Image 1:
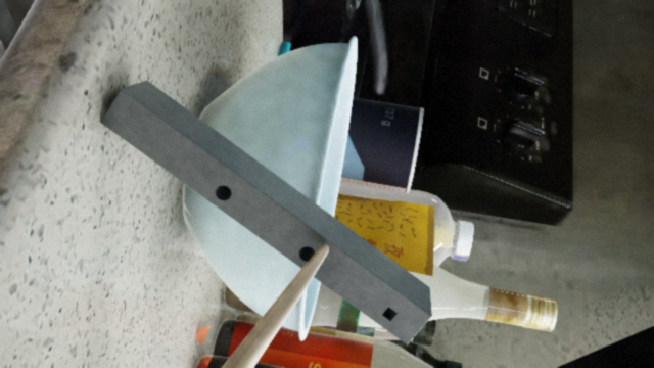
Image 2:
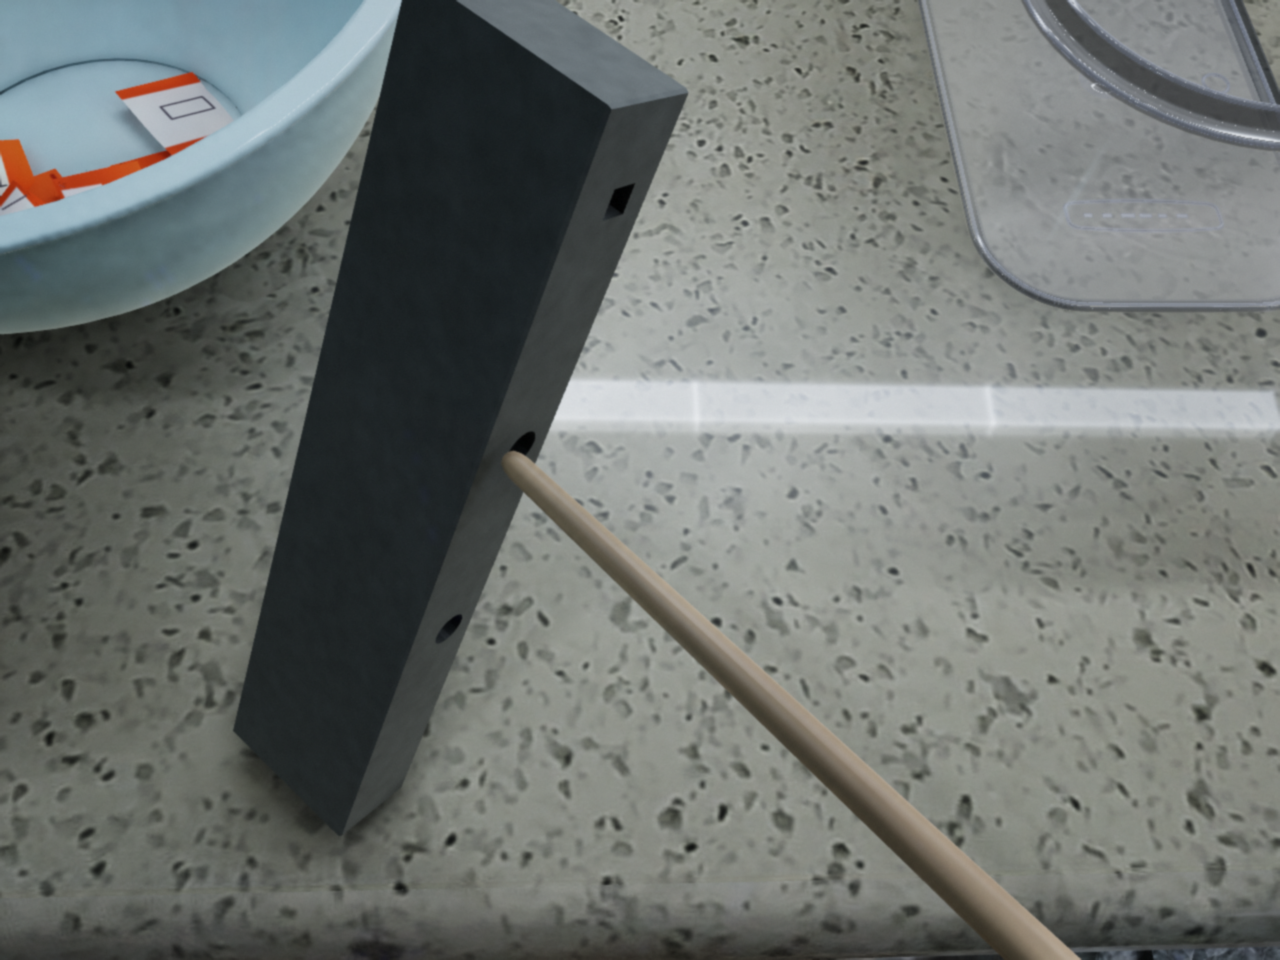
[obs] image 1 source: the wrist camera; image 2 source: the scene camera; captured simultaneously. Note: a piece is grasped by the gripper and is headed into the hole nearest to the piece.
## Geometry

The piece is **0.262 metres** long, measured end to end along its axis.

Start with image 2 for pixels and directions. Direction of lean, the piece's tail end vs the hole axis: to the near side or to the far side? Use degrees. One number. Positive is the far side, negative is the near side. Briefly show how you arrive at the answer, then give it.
If it were straight, the piece would be seen about 69° from end-on
It's seen about 74° from end-on
Its tail end leans 74 - 69 = 5° to the far side, so its leading end points to the near side
=> 5

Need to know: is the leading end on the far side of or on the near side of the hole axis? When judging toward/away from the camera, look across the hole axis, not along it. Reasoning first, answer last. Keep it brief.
Image 2: leading end at (505, 455), hole at (520, 448)
Image 1: leading end at (325, 247), hole at (307, 254)
Let g be the gap along the axis, d the offset away from image 2's camera, and s the offset downward in image 2
s ≈ 2.0 mm
In image 2 it looks -1.0 mm out along the axis: 0.94 g + 0.35 d = -1.0
In image 1 it looks 5.7 mm across the axis (right is positive): -0.85 d - 0.53 s = 5.7
Solving: g = 1.9 mm, d = -8.0 mm
=> Near side

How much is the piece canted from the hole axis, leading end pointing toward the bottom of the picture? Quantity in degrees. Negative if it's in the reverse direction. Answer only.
-4
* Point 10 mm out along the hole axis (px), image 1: (303, 263)
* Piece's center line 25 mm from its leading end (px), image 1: (311, 267)
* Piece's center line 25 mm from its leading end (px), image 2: (643, 584)
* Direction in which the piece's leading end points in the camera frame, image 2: [-0.73, -0.66, 0.18]
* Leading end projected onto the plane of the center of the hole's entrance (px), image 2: (494, 446)
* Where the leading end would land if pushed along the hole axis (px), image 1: (326, 246)

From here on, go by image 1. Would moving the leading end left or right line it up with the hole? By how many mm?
5.8 mm left

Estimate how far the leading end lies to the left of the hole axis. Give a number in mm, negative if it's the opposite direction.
-5.8

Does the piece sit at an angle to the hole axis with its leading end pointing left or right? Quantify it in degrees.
6° right

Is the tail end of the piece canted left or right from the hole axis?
Left
